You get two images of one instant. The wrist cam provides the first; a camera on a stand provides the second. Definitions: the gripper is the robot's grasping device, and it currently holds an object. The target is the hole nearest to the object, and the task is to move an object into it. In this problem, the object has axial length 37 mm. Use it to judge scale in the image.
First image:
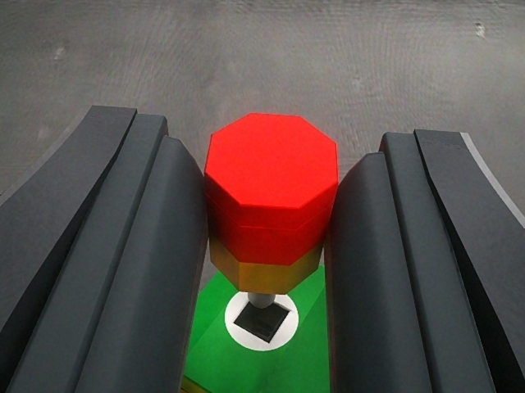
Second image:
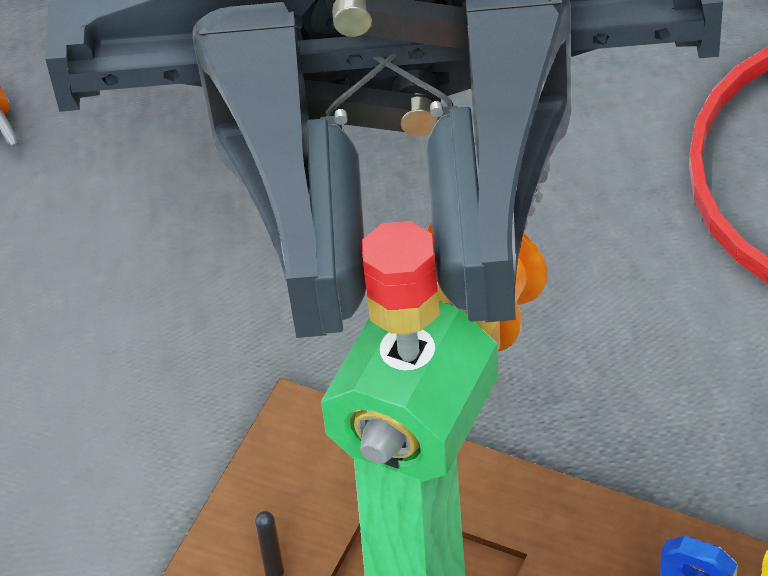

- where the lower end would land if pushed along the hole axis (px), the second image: (409, 358)
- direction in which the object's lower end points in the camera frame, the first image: [-0.04, 0.64, 0.77]
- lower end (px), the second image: (409, 356)
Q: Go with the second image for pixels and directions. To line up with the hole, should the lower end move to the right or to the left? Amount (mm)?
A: left, 0.3 mm
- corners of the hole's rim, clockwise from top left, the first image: (256, 294), (287, 311), (268, 340), (235, 321)
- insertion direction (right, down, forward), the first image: [-0.04, 0.70, 0.71]
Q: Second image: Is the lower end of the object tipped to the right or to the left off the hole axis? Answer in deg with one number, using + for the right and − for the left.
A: +1
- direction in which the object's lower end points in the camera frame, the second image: [0.08, 0.69, 0.72]
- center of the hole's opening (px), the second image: (407, 348)
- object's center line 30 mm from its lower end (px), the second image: (400, 268)
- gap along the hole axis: 0.6 mm
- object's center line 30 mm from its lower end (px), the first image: (269, 192)
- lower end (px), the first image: (261, 299)
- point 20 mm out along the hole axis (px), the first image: (266, 245)
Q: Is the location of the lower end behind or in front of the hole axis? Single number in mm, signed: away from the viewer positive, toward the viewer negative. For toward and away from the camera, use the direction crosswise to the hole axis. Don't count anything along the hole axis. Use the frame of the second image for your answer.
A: -3.0
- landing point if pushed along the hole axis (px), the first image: (260, 301)
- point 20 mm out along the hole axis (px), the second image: (402, 295)
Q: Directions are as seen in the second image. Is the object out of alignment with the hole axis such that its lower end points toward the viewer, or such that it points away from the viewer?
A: toward
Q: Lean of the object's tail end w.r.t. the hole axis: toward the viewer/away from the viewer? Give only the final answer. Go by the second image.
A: away
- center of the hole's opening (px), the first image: (261, 316)
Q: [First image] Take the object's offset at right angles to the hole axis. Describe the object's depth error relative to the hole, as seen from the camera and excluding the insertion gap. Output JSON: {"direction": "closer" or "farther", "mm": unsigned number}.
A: {"direction": "farther", "mm": 3.0}
